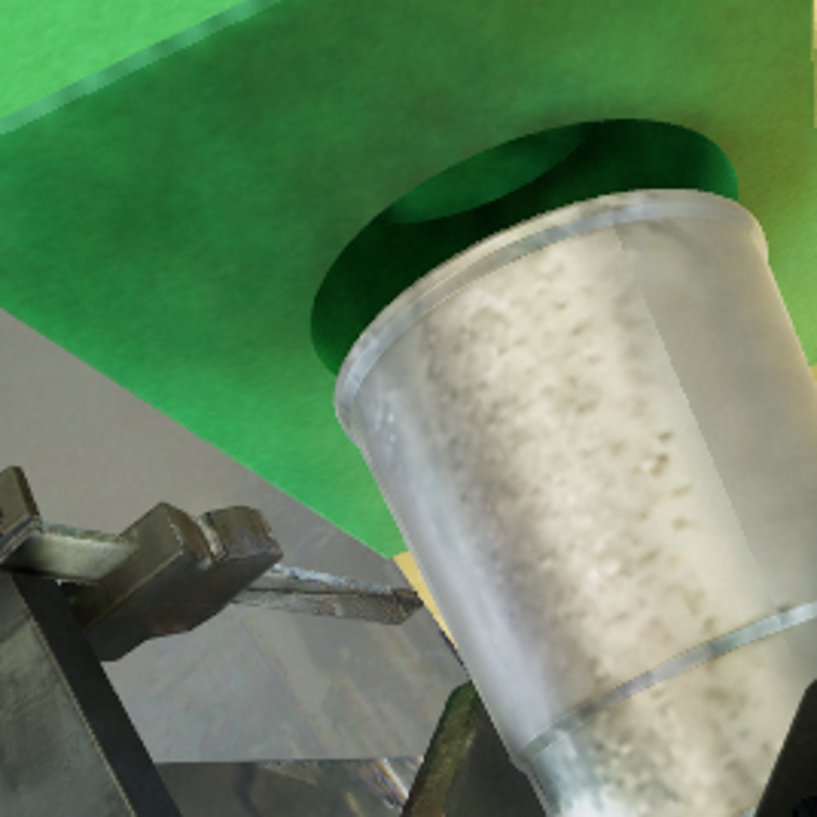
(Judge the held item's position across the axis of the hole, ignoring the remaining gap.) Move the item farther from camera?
Yes

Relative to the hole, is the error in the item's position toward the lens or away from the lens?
Toward the lens
